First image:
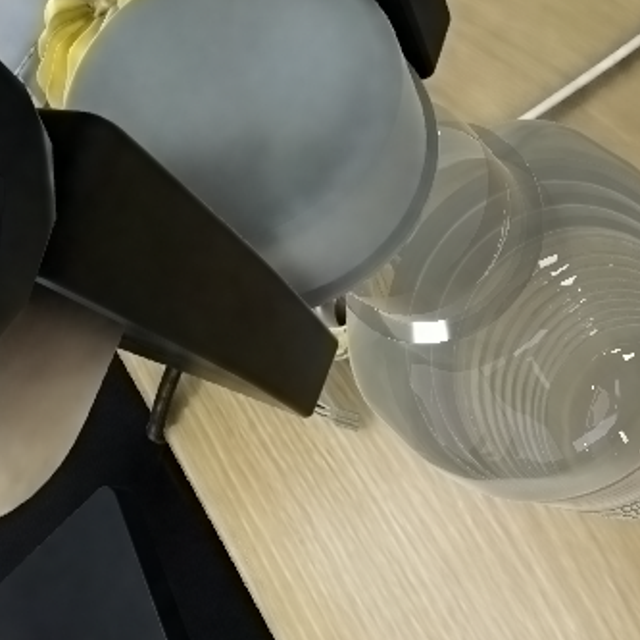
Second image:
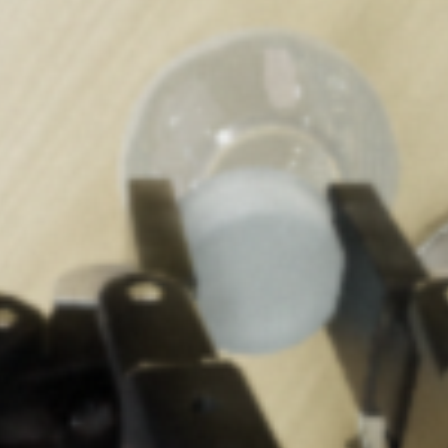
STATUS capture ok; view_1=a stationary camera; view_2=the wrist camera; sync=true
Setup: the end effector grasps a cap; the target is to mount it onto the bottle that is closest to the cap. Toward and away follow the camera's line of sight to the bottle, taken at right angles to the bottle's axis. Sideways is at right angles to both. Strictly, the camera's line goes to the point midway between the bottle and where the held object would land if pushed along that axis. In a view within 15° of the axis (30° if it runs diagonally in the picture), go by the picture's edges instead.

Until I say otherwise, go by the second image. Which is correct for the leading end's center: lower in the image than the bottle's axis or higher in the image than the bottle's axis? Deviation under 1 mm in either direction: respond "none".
Lower

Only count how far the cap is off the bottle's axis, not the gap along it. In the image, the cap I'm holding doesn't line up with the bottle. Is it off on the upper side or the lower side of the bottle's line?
lower

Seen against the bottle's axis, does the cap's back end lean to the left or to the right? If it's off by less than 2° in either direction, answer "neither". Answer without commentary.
Right

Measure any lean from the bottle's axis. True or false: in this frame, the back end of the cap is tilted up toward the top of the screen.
False
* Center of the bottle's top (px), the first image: [415, 217]
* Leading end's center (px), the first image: [267, 155]
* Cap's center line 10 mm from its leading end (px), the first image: [223, 96]
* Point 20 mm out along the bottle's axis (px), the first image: [326, 149]
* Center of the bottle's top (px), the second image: [270, 195]
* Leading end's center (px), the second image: [247, 248]
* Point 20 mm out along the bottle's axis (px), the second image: [279, 211]
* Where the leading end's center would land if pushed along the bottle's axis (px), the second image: [238, 217]
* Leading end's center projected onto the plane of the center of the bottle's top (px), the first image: [432, 267]
